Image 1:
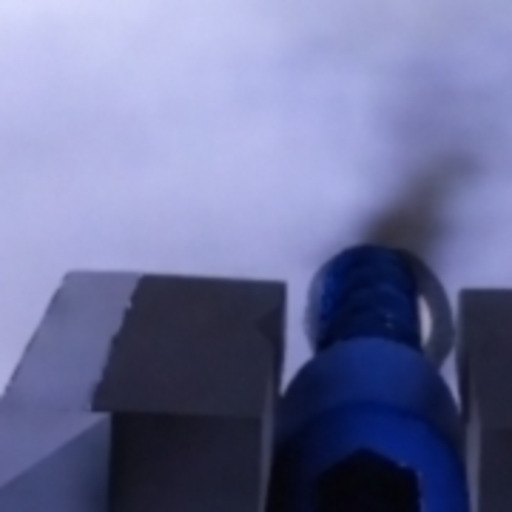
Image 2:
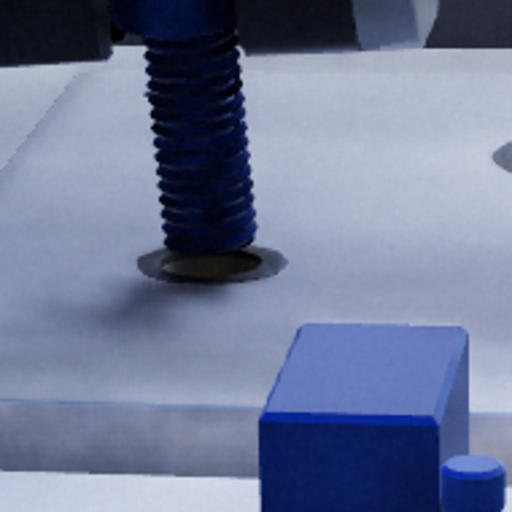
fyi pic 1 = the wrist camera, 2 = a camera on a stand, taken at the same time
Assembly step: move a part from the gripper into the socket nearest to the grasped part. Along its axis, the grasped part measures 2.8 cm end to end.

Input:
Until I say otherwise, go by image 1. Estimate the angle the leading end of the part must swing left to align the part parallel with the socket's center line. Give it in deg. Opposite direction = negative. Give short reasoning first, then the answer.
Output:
Leading end at [370, 294]
20 mm back along its center line: [368, 435]
If it were straight, that would be at [349, 462]
The difference has a component of 15.9 px right
At about 15.14 px/mm, that's 15.9 / 15.14 = 1.1 mm
Its rear end leans asin(1.1 / 20) = 3° that way, so its leading end points left
Answer: -3

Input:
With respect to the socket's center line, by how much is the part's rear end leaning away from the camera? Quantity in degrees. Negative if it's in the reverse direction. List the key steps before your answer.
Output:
Leading end at [370, 294]
20 mm back along its center line: [368, 435]
If it were straight, that would be at [349, 462]
The difference has a component of 28.5 px towards the camera
At about 15.55 px/mm, that's 28.5 / 15.55 = 1.8 mm
Its rear end leans asin(1.8 / 20) = 5° that way, so its leading end points away from the camera
Answer: -5

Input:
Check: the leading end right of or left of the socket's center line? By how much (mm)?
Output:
1.1 mm left

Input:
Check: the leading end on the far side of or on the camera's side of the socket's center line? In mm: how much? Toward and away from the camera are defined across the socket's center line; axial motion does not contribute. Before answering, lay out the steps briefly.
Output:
Image 1: leading end at [370, 294], socket at [379, 323]
Image 2: leading end at [211, 241], socket at [210, 262]
Let g be the gap along the axis, d the offset away from image 1's camera, and s the offset to the right in image 1
s ≈ -1.1 mm
In image 1 it looks -1.9 mm out along the axis: 0.49 g + 0.87 d + 0.01 s = -1.9
In image 2 it looks 1.8 mm out along the axis: 0.96 g + 0.27 d + 0.07 s = 1.8
Solving: g = 3.0 mm, d = -3.9 mm
Answer: 3.9 mm to the camera's side
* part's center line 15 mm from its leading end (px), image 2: [193, 73]
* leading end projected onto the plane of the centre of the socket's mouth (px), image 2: [212, 275]
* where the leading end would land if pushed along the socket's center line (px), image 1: [372, 274]
